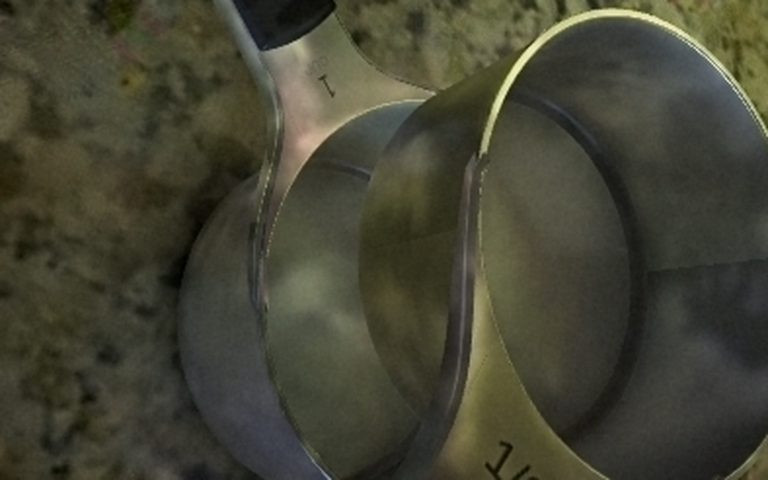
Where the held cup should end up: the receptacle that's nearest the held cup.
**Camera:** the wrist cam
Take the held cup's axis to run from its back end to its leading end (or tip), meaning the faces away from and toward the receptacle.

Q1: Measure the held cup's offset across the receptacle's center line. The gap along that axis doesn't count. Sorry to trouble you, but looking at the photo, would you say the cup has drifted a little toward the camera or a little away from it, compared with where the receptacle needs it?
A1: toward
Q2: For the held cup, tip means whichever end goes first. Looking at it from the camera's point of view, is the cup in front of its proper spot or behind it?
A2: front
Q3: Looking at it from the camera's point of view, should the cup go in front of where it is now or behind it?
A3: behind
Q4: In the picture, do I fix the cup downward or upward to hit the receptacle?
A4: Fix it downward in the picture.
